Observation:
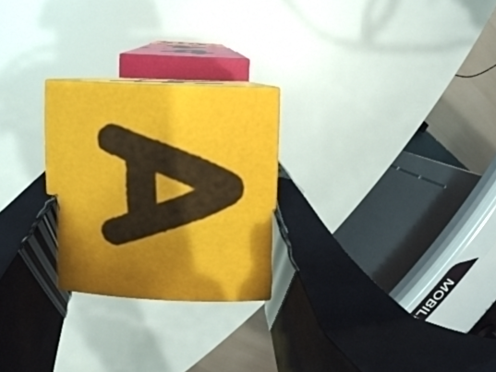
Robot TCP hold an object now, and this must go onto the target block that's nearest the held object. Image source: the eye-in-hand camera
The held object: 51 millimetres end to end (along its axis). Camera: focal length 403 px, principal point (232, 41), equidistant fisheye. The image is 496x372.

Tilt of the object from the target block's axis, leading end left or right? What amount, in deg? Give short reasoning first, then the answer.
Leading end at (175, 154)
50 mm back along its center line: (158, 201)
If it were straight, that would be at (163, 224)
The difference has a component of 3.7 px left
At about 4.78 px/mm, that's 3.7 / 4.78 = 0.8 mm
Its rear end leans asin(0.8 / 50) = 1° that way, so its leading end points right
Answer: 1° right

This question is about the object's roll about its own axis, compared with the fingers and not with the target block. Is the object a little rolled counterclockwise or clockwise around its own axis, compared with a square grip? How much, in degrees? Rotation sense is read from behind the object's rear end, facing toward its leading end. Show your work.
Across its leading end, its midline runs from (102, 150) to (250, 155)
Square in the fingers, that would run from (102, 149) to (250, 155)
So it's rolled about 0°
Answer: 0°

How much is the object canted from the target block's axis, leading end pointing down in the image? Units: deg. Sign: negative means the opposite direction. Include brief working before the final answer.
Leading end at (175, 154)
50 mm back along its center line: (158, 201)
If it were straight, that would be at (163, 224)
The difference has a component of 23.0 px up in the image
At about 4.22 px/mm, that's 23.0 / 4.22 = 5.5 mm
Its rear end leans asin(5.5 / 50) = 6° that way, so its leading end points down in the image
Answer: 6

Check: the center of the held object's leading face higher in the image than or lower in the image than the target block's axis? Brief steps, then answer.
Leading end at (175, 154), target block at (182, 121)
Gap along the axis ≈ 24.5 mm
Pushed straight on, it lands at (178, 134)
Its miss has a component of 13.9 px down in the image
Scale that way ≈ 2.51 px/mm
Offset = 13.9 / 2.51 = 5.5 mm
Answer: lower
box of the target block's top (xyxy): [118, 52, 250, 183]
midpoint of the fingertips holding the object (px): (169, 153)
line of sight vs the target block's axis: 13°
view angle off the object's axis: 12°
